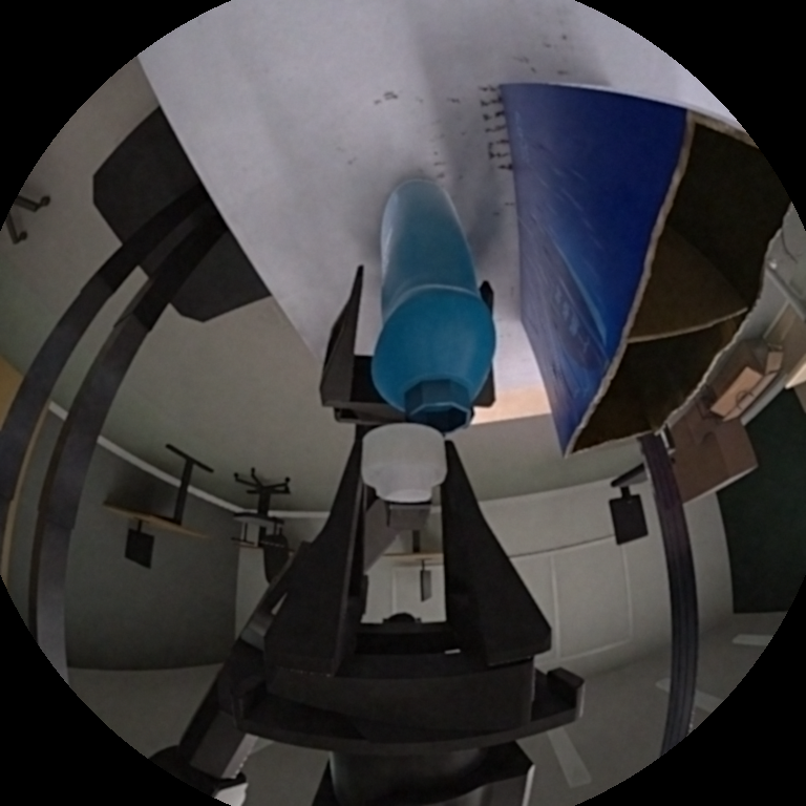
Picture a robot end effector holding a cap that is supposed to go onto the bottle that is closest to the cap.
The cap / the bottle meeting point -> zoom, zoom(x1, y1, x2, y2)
zoom(270, 310, 510, 550)
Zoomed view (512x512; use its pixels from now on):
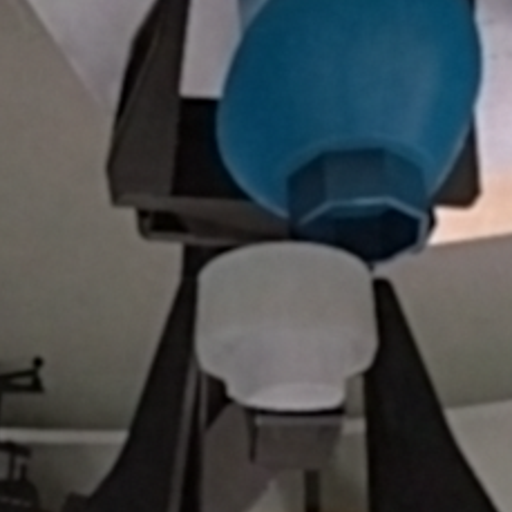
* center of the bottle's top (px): (359, 236)

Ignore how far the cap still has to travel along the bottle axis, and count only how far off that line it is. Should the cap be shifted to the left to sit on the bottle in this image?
No

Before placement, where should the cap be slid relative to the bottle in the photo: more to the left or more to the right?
It should be slid more to the right.
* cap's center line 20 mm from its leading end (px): (286, 391)

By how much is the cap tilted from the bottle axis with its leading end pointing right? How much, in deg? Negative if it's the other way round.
0

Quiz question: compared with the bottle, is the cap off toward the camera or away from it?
Away from it

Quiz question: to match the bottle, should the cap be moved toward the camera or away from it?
Toward it
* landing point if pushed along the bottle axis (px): (284, 256)
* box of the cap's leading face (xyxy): [198, 243, 371, 320]
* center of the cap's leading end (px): (285, 286)
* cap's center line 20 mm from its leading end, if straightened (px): (287, 391)
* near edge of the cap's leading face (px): (277, 243)
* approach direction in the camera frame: [-0.02, -0.84, 0.54]

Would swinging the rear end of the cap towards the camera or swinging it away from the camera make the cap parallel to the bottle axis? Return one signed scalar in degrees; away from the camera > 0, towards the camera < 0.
1
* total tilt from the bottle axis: 1°
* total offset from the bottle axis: 15.1 mm
